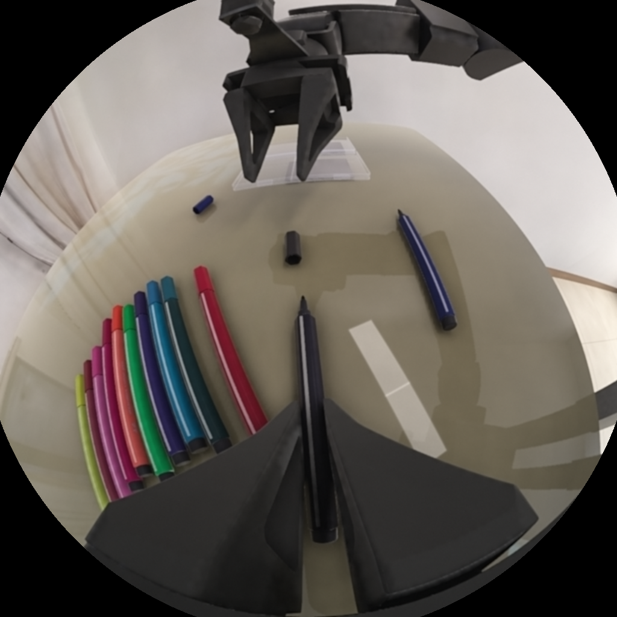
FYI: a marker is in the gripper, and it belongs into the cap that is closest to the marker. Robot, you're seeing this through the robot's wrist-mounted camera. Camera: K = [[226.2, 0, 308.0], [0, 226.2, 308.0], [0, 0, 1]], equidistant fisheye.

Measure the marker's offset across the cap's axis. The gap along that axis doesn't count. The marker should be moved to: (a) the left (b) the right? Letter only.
a

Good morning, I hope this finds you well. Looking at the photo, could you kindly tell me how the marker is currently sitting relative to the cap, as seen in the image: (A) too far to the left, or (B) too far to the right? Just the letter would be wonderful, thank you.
B

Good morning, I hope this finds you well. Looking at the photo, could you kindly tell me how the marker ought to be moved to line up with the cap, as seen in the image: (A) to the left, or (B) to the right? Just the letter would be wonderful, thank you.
A

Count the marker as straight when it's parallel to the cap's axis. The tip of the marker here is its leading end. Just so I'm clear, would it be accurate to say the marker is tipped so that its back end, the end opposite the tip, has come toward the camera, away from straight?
Yes

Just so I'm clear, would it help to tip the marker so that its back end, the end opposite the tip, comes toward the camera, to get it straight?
No
